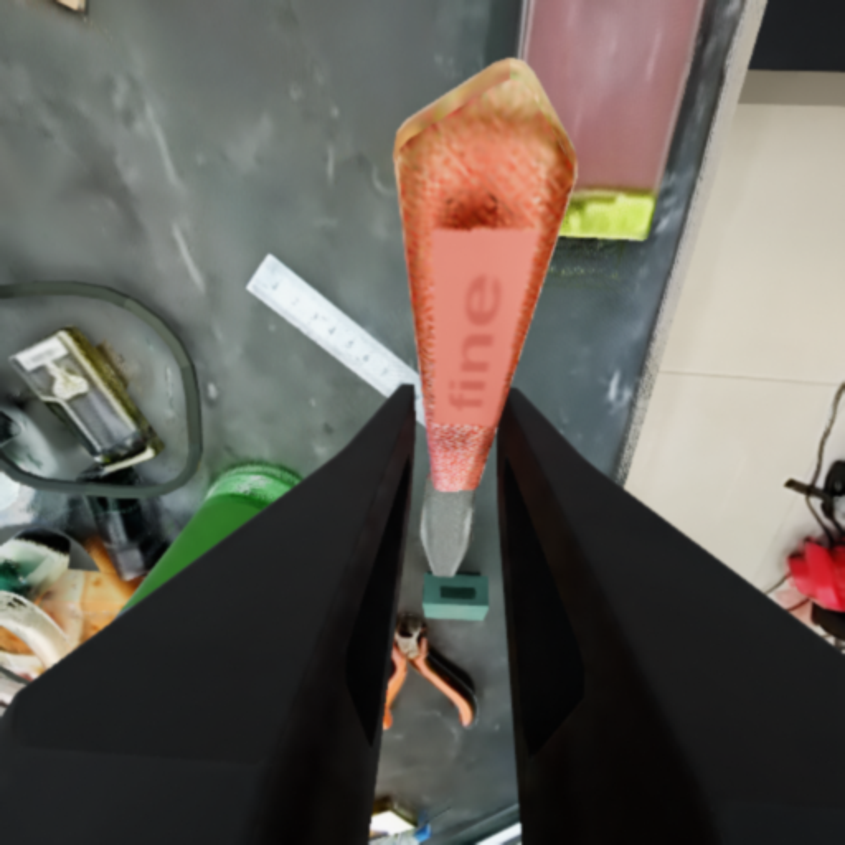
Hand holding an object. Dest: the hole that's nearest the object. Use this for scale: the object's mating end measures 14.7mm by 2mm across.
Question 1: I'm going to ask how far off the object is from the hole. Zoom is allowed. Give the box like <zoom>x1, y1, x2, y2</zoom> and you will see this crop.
<zoom>360, 480, 530, 650</zoom>
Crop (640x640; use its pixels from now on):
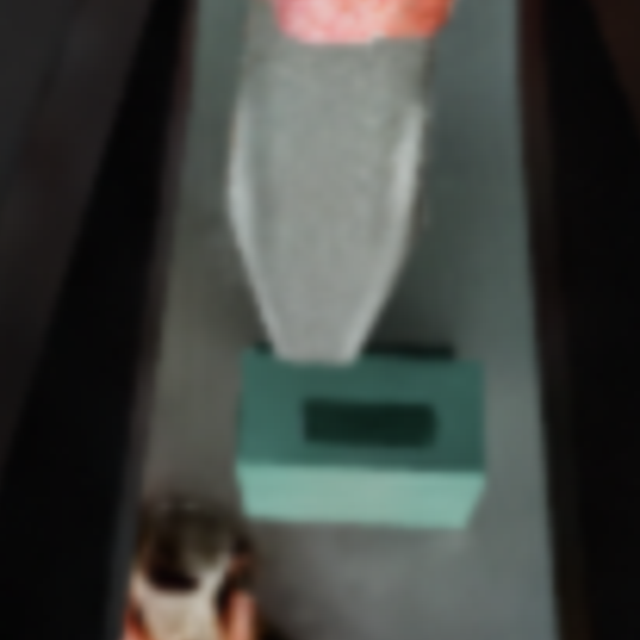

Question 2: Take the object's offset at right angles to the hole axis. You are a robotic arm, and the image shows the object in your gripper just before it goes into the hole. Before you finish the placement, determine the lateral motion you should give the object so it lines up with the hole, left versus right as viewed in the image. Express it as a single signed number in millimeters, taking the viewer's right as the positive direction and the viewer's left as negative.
+6.7 mm

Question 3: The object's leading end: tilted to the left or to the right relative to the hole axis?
Left

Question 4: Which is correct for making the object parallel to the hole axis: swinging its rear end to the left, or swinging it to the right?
Left

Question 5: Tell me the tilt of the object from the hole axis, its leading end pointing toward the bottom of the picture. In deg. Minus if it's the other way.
1

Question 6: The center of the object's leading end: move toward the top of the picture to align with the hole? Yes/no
No

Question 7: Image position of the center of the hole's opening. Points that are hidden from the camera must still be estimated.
(367, 423)

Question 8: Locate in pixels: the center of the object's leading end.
(314, 355)

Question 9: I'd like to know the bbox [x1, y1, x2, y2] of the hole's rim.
[297, 399, 438, 448]

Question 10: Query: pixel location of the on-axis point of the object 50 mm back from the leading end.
(329, 209)

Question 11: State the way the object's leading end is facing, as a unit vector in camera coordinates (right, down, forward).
[0.01, 0.55, 0.83]

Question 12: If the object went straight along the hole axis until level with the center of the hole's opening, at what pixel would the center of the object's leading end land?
(315, 404)
